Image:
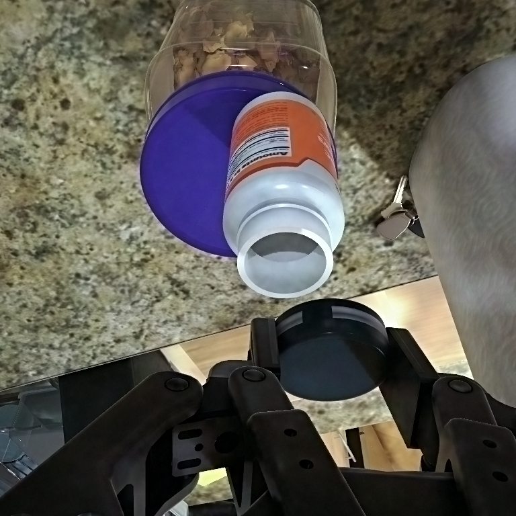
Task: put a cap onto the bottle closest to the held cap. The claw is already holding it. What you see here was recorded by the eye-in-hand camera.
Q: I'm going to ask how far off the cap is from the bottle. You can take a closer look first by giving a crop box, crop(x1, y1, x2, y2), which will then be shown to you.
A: crop(190, 160, 440, 410)
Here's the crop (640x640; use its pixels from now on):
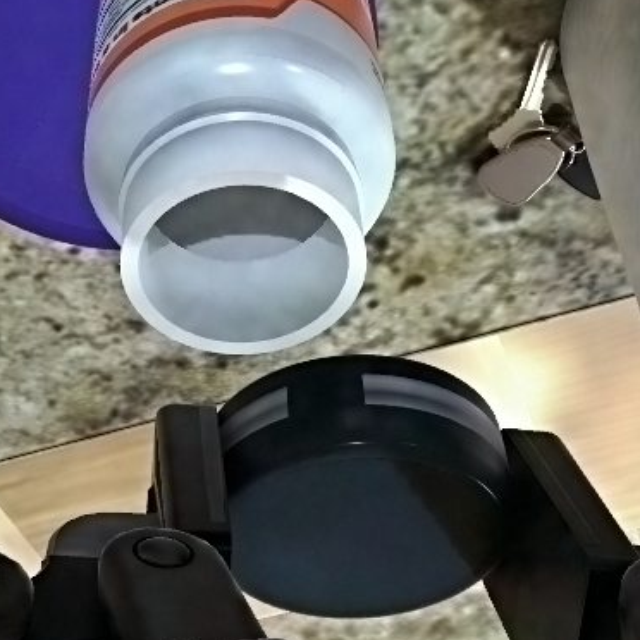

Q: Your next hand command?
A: Tilt the cap's tail end 3° to the near side, pivoting on its leading end. Move the cap 12.8 mm left and 5.6 mm to the near side. Then guide it straight on.
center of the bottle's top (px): (243, 268)
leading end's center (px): (350, 451)
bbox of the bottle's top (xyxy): [119, 169, 367, 355]
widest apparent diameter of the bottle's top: 248 px
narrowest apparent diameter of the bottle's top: 183 px
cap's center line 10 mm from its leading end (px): (356, 515)
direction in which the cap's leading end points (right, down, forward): [0.02, -0.69, 0.72]
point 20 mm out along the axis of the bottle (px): (246, 366)
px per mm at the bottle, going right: 6.8
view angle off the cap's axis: 53°
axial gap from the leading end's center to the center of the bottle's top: 31.2 mm
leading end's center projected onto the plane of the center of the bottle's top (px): (332, 289)
